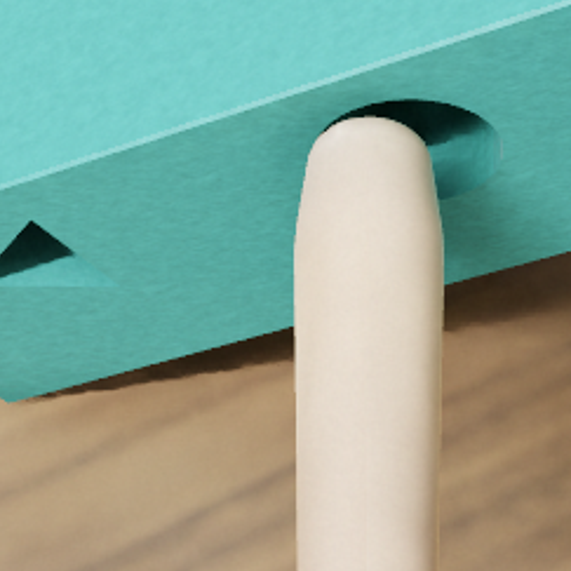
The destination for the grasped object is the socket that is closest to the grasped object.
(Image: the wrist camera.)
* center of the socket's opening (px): (408, 153)
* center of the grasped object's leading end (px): (369, 141)
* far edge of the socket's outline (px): (408, 203)
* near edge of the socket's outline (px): (408, 99)
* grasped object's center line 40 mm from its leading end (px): (368, 450)
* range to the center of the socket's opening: 23.0 cm
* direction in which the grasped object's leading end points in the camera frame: [-0.01, -0.80, 0.60]
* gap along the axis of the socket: 2 mm
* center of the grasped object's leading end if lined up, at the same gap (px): (408, 167)
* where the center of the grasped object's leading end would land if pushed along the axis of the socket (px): (369, 128)
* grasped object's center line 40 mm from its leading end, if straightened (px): (371, 459)
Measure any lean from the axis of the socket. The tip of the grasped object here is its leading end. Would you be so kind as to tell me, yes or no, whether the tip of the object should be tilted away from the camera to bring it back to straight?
No
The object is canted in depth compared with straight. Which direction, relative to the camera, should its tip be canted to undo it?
Toward the camera
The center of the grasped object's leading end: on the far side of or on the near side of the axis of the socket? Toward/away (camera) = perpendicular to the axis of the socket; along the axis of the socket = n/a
near side
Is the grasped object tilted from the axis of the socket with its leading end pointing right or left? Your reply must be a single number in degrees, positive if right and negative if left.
0
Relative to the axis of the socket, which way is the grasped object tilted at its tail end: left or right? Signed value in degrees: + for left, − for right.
0
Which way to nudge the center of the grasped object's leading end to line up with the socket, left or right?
right
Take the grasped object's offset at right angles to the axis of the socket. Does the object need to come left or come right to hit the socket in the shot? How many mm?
Right, 5 mm
